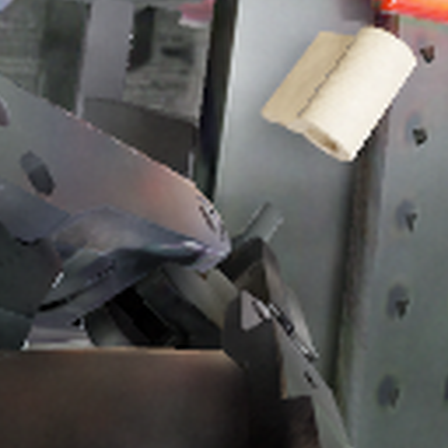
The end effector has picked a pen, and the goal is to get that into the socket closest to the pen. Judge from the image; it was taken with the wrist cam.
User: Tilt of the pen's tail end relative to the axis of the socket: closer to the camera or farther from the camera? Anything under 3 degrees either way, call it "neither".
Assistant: closer
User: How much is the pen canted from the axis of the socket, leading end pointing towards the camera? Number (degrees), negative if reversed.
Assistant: -9
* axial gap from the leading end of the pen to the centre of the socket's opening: 22.1 mm
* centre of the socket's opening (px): (322, 139)
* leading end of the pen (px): (274, 209)
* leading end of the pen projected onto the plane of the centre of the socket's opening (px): (322, 140)
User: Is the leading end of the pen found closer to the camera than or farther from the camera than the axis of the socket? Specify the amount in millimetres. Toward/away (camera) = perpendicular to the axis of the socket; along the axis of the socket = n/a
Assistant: Can't tell exactly from this view: somewhere between 10.0 mm closer and 6.0 mm farther. A closer look or another angle would help.
